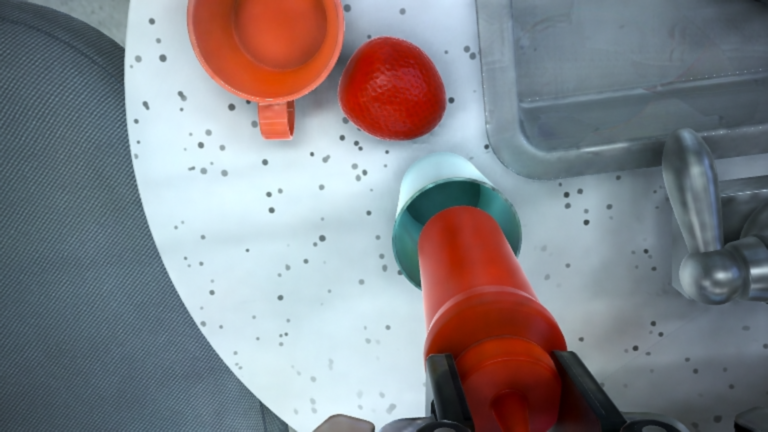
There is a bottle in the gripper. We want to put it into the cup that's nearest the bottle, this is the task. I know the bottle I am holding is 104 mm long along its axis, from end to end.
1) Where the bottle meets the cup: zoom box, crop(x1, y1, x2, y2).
crop(320, 102, 650, 432)
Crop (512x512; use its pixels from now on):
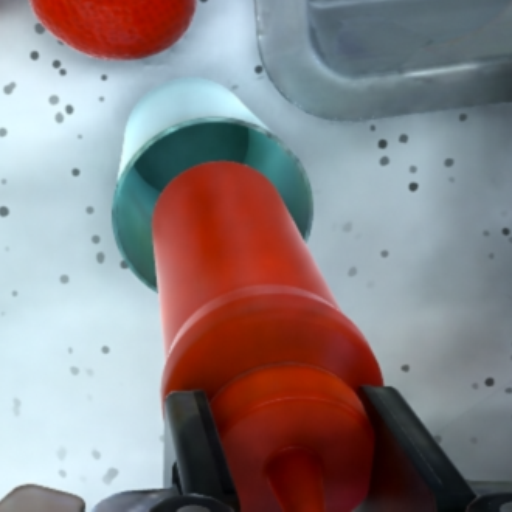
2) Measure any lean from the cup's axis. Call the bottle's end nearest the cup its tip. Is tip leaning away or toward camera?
toward
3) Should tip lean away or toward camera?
away
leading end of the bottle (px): [217, 219]
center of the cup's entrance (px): [212, 215]
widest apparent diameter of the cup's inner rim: 192 px
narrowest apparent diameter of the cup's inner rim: 178 px
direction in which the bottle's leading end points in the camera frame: [-0.02, -0.39, 0.92]
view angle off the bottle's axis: 26°
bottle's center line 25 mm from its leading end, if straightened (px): [231, 261]
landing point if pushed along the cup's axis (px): [215, 214]
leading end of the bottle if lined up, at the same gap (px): [214, 220]
